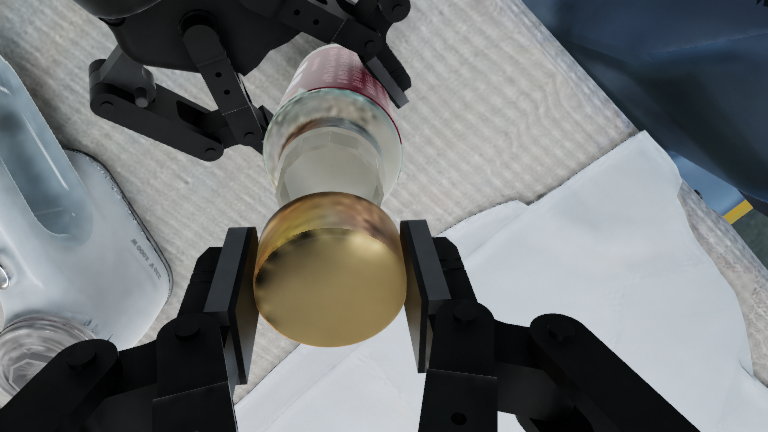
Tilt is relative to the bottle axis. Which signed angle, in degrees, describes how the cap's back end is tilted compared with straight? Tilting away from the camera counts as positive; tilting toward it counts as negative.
+8°
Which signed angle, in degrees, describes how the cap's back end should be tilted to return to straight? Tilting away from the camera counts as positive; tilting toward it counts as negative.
-8°
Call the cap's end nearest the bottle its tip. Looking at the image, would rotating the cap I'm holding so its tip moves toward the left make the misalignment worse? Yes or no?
Yes
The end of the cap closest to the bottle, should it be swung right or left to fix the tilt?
It should be swung right.
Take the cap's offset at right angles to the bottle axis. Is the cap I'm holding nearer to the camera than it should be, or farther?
It's farther than it should be.
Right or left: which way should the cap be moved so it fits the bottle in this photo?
left
